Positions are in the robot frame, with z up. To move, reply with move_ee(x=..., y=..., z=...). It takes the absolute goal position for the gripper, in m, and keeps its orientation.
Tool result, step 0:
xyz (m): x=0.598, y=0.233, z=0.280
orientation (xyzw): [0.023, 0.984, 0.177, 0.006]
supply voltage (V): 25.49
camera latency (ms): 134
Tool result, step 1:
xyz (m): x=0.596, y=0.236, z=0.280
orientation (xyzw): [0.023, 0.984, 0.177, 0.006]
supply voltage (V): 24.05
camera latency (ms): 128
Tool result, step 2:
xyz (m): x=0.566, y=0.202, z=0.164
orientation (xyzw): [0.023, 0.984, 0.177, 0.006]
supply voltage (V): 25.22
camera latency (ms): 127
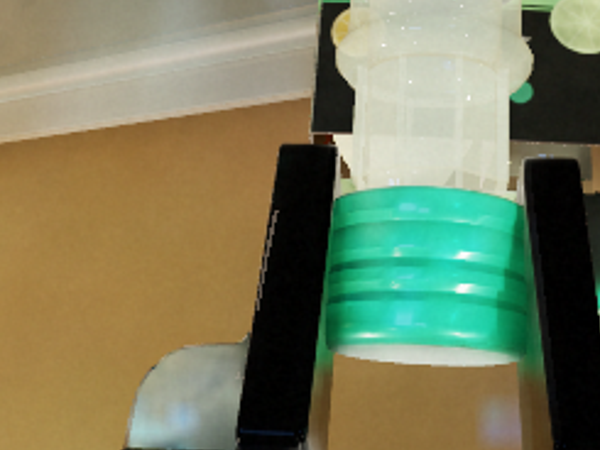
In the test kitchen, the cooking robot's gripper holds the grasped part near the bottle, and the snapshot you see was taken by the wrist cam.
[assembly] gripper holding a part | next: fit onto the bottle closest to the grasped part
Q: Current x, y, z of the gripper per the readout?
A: x=0.566, y=0.202, z=0.164
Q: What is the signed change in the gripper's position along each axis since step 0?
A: x=-0.032, y=-0.031, z=-0.116
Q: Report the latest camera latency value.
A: 127 ms
